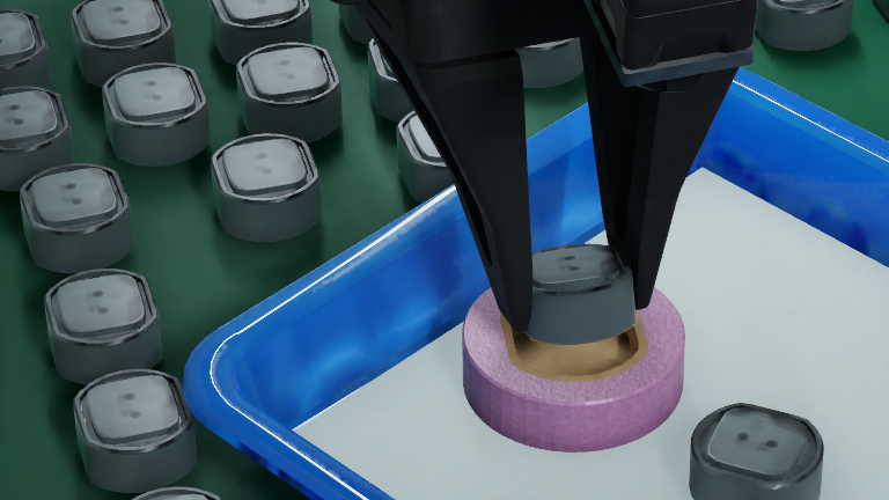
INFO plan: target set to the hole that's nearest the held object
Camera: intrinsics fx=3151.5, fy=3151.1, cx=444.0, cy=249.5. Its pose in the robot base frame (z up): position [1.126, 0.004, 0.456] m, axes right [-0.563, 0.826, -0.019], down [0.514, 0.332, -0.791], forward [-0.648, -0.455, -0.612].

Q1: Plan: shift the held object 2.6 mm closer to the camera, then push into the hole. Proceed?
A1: No. That move goes the wrong way. Tilt the held object's top 5° right and 16° closer to the camera, pivoting on its bottom. Move the held object 2.6 mm farther from the camera. Then slide it straight in.
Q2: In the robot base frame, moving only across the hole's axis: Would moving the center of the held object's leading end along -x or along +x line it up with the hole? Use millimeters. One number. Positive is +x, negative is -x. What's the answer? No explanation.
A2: -1.7
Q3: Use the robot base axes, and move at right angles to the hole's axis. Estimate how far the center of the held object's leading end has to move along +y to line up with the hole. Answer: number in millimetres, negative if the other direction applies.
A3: -2.1
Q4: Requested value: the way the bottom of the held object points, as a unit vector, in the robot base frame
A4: [0.18, 0.22, -0.96]
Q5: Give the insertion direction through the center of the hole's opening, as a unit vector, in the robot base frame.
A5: [0.00, 0.00, -1.00]
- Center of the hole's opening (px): (573, 331)
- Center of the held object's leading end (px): (577, 321)
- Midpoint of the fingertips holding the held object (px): (574, 311)
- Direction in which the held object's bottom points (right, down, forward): [0.10, 0.92, 0.37]
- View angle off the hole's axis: 51°
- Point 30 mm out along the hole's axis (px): (574, 222)
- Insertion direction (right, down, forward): [0.02, 0.79, 0.61]
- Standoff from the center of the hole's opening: 4.7 mm
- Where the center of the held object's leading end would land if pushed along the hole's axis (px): (577, 338)
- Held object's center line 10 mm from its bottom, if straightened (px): (578, 285)
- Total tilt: 17°
